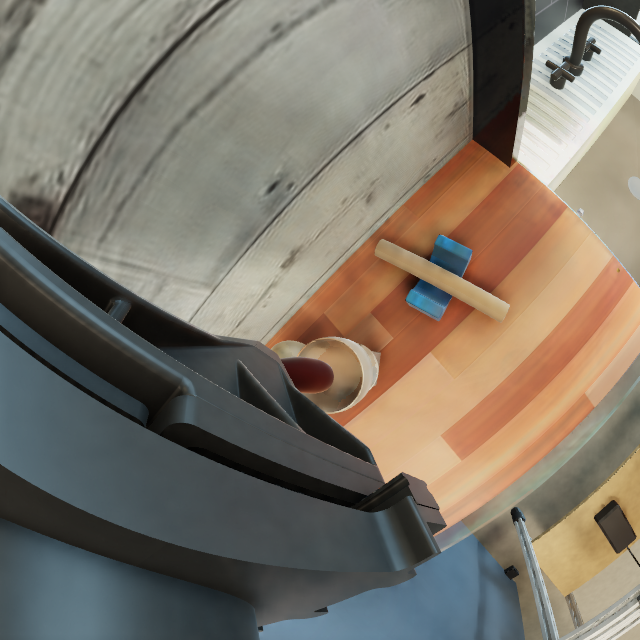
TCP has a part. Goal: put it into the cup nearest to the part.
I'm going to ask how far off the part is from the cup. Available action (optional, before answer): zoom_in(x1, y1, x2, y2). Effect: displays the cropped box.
zoom_in(260, 320, 390, 450)
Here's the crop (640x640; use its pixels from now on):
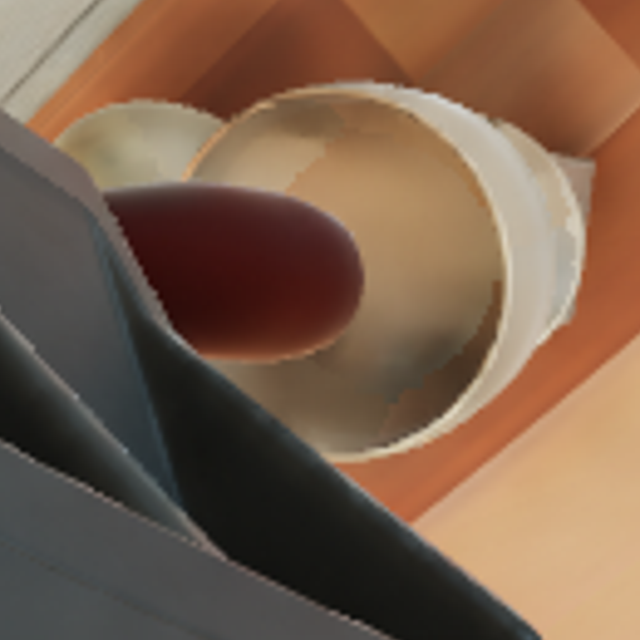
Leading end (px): (301, 280)
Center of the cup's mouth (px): (326, 276)
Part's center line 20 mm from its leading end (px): (207, 270)
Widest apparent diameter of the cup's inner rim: 359 px
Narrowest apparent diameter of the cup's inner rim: 333 px
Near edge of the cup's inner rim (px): (497, 233)
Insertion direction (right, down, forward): [0.38, 0.07, 0.92]
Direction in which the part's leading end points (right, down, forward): [0.49, 0.20, 0.85]
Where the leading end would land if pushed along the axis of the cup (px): (343, 270)
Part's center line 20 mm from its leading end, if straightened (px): (228, 297)
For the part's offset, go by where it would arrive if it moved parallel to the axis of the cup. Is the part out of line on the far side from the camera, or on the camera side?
On the camera side, 2.2 mm.
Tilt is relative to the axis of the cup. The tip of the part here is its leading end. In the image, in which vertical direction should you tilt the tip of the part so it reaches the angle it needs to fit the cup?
Up
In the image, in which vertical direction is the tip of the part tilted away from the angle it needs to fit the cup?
Down
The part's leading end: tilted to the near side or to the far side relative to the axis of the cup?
Near side
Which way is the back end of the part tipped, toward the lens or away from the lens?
Away from the lens
